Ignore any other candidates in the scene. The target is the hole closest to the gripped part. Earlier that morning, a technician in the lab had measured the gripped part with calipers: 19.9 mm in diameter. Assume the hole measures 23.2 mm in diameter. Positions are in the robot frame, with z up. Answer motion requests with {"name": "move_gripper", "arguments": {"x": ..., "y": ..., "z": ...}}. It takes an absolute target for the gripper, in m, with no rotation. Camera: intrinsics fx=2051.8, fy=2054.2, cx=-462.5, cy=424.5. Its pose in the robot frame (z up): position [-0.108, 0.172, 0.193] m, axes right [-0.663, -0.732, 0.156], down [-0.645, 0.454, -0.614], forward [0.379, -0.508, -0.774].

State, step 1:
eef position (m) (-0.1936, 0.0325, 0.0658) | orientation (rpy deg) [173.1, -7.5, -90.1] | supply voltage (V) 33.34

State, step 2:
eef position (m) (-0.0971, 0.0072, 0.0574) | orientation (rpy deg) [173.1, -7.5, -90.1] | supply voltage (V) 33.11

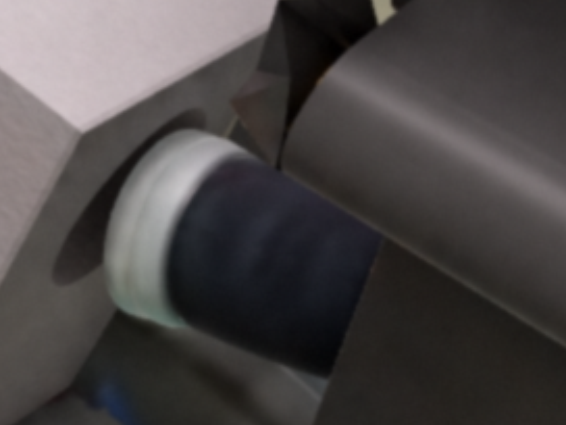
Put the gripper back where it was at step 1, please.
{"name": "move_gripper", "arguments": {"x": -0.1936, "y": 0.0325, "z": 0.0658}}
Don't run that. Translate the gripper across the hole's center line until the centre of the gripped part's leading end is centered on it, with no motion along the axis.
{"name": "move_gripper", "arguments": {"x": -0.0971, "y": 0.0072, "z": 0.0573}}
